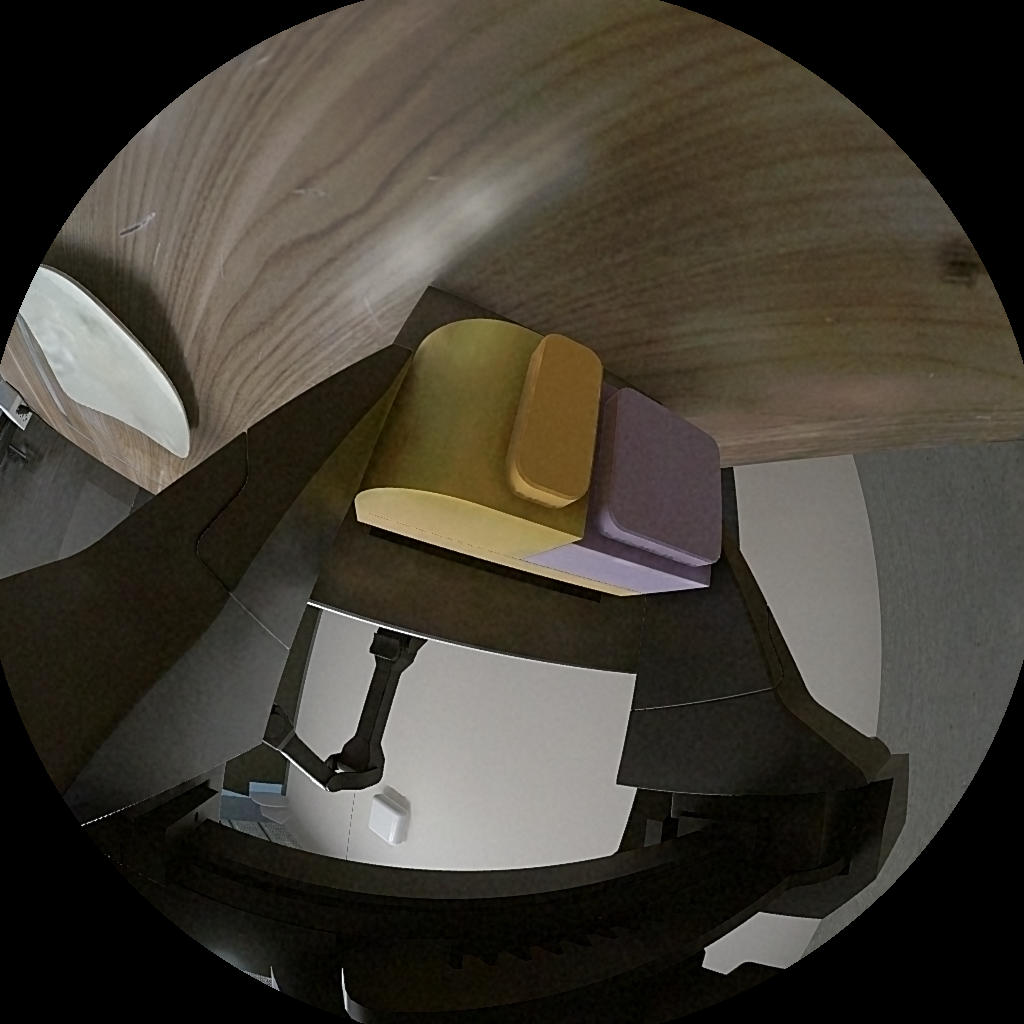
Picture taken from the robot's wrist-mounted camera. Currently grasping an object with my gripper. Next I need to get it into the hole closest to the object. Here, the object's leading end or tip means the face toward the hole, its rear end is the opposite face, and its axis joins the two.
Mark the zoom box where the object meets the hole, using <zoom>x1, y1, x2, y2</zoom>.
<zoom>260, 320, 750, 810</zoom>
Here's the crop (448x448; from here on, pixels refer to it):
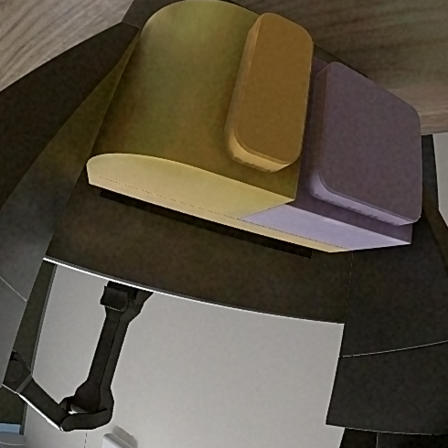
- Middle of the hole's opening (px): (226, 177)
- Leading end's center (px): (235, 162)
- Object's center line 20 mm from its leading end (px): (273, 134)
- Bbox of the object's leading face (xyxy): [89, 66, 340, 252]
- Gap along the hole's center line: 12.3 mm
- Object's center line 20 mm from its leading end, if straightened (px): (277, 130)
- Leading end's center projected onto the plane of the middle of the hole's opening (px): (216, 176)

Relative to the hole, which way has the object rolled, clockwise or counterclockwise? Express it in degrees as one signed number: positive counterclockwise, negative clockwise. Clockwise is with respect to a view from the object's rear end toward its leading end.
0

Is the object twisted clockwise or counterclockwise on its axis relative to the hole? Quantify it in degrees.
0°

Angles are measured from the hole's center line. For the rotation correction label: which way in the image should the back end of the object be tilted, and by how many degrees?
Right, 3°

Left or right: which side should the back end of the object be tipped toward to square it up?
Right

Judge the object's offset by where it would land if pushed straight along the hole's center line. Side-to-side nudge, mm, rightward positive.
3.0 mm

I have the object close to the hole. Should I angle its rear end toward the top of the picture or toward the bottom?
Top
